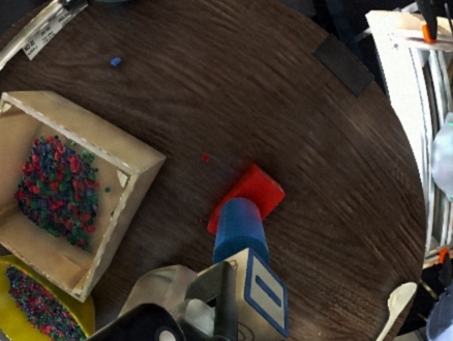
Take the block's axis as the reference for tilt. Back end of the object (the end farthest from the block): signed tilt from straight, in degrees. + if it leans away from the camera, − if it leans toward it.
8°
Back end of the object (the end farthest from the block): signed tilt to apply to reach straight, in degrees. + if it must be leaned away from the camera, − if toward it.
-8°
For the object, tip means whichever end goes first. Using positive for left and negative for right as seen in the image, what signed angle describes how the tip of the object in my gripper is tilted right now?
-6°
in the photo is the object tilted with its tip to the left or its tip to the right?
right
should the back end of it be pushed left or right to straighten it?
right
